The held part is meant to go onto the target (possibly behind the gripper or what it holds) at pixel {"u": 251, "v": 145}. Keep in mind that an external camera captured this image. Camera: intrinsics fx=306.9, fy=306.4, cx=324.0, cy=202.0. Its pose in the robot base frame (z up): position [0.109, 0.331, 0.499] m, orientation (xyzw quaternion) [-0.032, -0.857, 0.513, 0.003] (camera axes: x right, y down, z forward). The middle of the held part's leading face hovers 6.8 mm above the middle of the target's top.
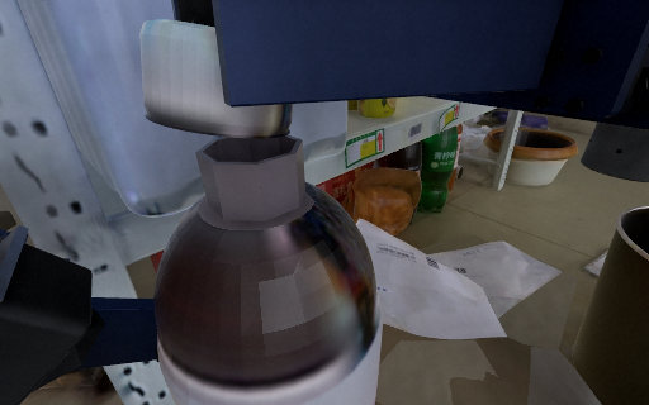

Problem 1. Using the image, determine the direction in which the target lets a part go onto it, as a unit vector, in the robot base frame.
[0.00, 0.00, -1.00]
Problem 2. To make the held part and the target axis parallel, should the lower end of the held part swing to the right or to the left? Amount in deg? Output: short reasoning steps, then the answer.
Lower end at (222, 121)
10 mm back along its center line: (224, 76)
If it were straight, that would be at (214, 76)
The difference has a component of 9.9 px to the right
At about 4.7 px/mm, that's 9.9 / 4.7 = 2.1 mm
Its top leans asin(2.1 / 10) = 12° that way, so its lower end points to the left
=> right, 12 degrees
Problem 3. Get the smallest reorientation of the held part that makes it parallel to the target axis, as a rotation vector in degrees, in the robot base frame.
[-5, 11, 0]
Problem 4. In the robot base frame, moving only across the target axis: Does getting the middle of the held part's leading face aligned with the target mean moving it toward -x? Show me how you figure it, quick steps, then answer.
Move to the right ≈ 5.7 mm, along [-0.97, -0.23, 0.00]
Move away from the viewer ≈ 1.3 mm, along [0.23, -0.97, 0.00]
x: 5.7 × -0.97 + 1.3 × 0.23 = -5.2 mm
=> yes
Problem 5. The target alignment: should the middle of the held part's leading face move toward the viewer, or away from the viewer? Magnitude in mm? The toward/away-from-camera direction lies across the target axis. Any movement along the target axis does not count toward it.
away, 1.3 mm
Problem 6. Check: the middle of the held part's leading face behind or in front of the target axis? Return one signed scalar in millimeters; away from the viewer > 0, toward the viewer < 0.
-1.3
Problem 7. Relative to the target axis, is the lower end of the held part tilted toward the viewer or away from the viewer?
toward
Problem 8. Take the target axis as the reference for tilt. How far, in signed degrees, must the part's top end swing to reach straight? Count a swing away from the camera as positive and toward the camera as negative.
-3°
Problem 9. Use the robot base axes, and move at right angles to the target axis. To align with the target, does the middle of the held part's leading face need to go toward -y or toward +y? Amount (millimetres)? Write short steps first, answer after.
Move to the right ≈ 5.7 mm, along [-0.97, -0.23, 0.00]
Move away from the viewer ≈ 1.3 mm, along [0.23, -0.97, 0.00]
y: 5.7 × -0.23 + 1.3 × -0.97 = -2.6 mm
=> -y, 2.6 mm
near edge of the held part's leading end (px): (223, 136)
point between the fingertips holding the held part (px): (197, 23)
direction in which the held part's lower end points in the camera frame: [-0.16, 0.91, 0.37]
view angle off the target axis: 73 degrees
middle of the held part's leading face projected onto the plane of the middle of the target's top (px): (227, 149)
